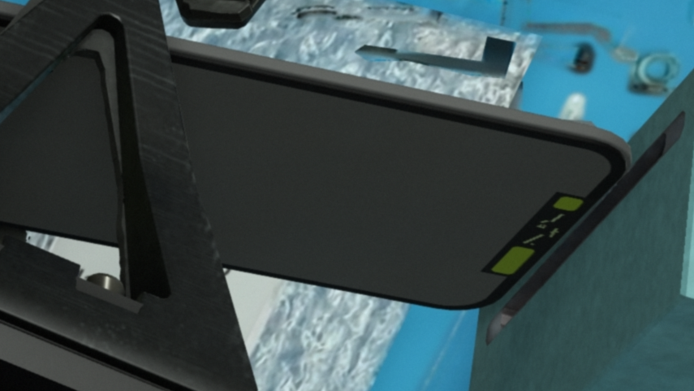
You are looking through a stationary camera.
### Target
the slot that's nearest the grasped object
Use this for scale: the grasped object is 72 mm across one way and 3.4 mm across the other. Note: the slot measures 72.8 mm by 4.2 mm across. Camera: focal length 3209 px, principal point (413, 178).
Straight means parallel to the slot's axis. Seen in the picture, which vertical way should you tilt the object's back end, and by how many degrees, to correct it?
Up, 4.6°
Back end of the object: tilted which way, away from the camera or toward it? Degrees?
Toward the camera, 3.6°
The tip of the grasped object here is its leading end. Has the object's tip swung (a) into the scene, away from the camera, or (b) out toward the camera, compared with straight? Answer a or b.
a
